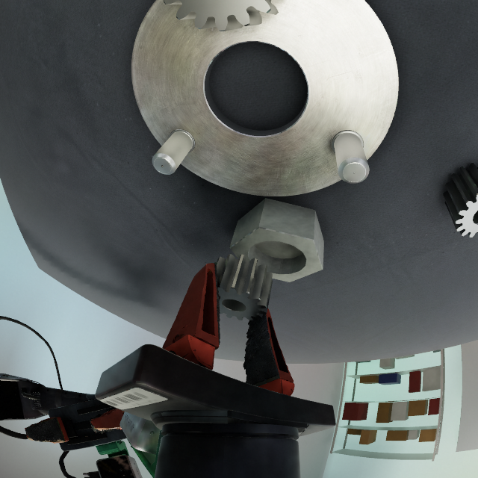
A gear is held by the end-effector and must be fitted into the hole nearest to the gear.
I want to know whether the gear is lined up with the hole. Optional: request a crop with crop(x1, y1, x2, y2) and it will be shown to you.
crop(130, 120, 350, 340)
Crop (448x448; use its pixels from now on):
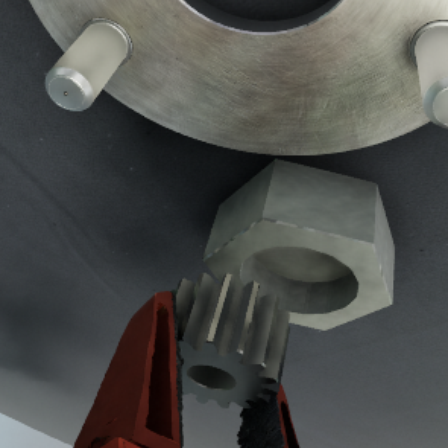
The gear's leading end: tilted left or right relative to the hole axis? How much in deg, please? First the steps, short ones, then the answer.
Leading end at (229, 313)
20 mm back along its center line: (215, 363)
If it were straight, that would be at (214, 367)
The difference has a component of 0.2 px right
At about 3.14 px/mm, that's 0.2 / 3.14 = 0.1 mm
Its rear end leans asin(0.1 / 20) = 0° that way
Answer: 0 degrees
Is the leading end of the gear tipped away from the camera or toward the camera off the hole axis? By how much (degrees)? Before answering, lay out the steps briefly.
If it were straight, the gear would be seen about 63° from end-on
It's seen about 55° from end-on
Its rear end leans 63 - 55 = 8° toward the camera, so its leading end points away from the camera
Answer: Away, 8 degrees
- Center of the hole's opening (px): (298, 283)
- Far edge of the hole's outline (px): (289, 312)
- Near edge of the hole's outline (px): (309, 248)
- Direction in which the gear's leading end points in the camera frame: [0.23, -0.70, 0.67]
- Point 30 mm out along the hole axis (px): (284, 359)
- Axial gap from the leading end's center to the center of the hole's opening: 18.3 mm
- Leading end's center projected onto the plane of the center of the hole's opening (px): (240, 269)
